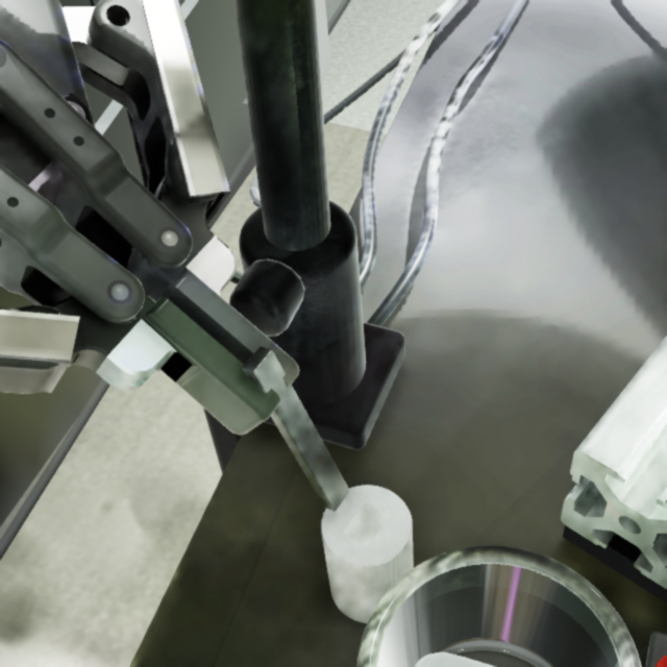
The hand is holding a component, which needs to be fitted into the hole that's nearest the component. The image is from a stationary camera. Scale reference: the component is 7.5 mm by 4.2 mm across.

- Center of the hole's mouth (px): [366, 524]
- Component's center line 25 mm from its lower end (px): [305, 443]
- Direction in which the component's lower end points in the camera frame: [0.33, 0.68, 0.66]
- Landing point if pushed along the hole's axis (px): [338, 506]
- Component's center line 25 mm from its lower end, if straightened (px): [330, 448]
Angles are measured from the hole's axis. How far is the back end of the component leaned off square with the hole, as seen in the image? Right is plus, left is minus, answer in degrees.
-15°
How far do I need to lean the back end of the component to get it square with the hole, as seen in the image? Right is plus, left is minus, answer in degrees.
15°
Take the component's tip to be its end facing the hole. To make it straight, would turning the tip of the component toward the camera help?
No
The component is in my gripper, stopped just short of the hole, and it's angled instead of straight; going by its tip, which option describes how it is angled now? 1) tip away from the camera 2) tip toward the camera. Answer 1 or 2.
2
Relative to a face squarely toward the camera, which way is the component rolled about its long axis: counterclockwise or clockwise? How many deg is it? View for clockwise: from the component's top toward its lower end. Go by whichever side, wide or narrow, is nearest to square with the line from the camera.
30° counterclockwise
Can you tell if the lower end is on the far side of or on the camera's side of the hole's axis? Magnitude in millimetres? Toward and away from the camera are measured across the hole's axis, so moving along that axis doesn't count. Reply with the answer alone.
6 mm to the far side
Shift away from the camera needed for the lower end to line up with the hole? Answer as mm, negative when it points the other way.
-6
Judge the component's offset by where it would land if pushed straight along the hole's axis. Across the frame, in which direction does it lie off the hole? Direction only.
left
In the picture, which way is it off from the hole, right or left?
left
